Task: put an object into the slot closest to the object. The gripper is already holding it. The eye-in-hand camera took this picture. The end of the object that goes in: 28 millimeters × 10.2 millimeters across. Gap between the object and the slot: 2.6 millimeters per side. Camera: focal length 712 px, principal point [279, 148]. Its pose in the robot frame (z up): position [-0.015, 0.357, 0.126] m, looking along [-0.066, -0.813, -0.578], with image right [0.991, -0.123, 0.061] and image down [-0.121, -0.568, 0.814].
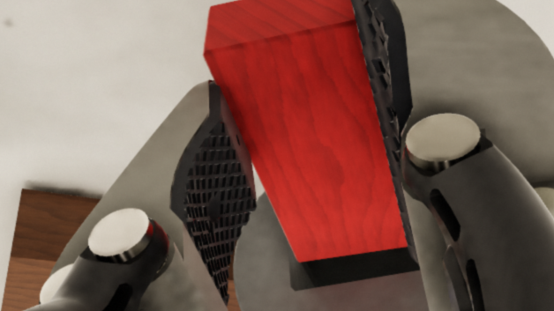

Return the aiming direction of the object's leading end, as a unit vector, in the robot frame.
[0.12, -0.98, 0.17]
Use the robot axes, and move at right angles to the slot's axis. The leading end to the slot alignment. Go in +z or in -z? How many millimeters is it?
0 mm
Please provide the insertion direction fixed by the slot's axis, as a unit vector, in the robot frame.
[0.14, -0.99, 0.00]
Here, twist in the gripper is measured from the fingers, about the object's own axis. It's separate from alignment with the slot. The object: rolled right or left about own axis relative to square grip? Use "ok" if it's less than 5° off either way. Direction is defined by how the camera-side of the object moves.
ok
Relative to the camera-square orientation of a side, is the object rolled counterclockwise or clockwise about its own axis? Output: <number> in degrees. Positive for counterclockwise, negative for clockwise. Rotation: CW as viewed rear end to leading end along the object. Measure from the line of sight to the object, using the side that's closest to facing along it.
-10
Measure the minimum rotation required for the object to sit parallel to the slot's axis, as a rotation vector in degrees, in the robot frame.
[10, 1, 1]
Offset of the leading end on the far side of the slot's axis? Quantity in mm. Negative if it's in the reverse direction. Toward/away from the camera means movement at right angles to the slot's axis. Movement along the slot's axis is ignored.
0
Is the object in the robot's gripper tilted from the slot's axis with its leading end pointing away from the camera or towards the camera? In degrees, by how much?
Towards, 10°
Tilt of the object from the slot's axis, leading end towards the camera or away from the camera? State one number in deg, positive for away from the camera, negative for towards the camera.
-10
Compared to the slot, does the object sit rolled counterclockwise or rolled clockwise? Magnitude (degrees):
Clockwise, 2°
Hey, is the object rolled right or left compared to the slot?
Left
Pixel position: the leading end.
[355, 247]
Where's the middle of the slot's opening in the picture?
[356, 250]
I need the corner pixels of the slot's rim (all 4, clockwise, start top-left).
[286, 233], [420, 209], [432, 267], [291, 291]
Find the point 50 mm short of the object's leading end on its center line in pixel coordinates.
[306, 90]
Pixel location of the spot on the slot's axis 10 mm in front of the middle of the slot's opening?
[348, 231]
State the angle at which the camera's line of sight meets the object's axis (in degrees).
37°
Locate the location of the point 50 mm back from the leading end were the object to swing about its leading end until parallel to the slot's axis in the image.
[306, 125]
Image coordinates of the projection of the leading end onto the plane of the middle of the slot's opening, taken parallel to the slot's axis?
[357, 251]
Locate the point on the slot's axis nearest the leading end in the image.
[354, 245]
